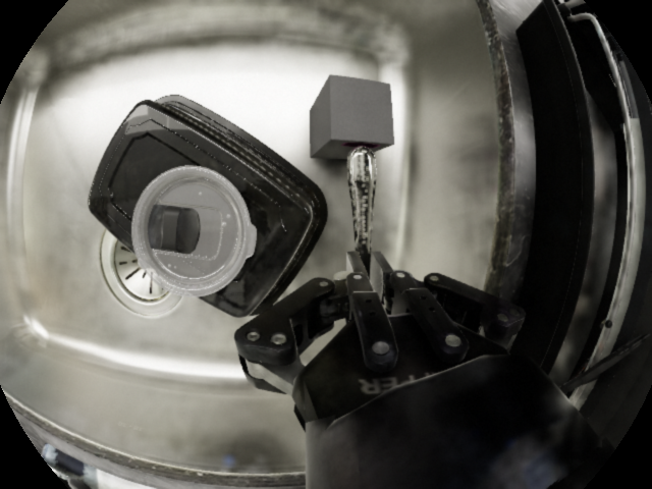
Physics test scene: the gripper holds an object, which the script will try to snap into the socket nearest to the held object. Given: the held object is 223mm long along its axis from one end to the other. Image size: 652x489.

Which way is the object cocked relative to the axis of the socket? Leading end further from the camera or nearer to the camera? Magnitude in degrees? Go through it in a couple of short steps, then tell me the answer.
If it were straight, the object would be seen about 78° from end-on
It's seen about 78° from end-on
Its back end leans 78 - 78 = 0°
Answer: 0 deg
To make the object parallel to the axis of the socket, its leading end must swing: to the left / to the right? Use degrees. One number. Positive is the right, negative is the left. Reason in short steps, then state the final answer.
Leading end at [361, 146]
50 mm back along its center line: [363, 218]
If it were straight, that would be at [362, 218]
The difference has a component of 0.9 px to the right
At about 1.45 px/mm, that's 0.9 / 1.45 = 0.6 mm
Its back end leans asin(0.6 / 50) = 1° that way, so its leading end points to the left
Answer: 1
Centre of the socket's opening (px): [361, 145]
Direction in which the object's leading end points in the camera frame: [-0.03, -0.98, -0.20]
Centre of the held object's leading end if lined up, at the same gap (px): [361, 147]
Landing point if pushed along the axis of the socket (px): [361, 143]
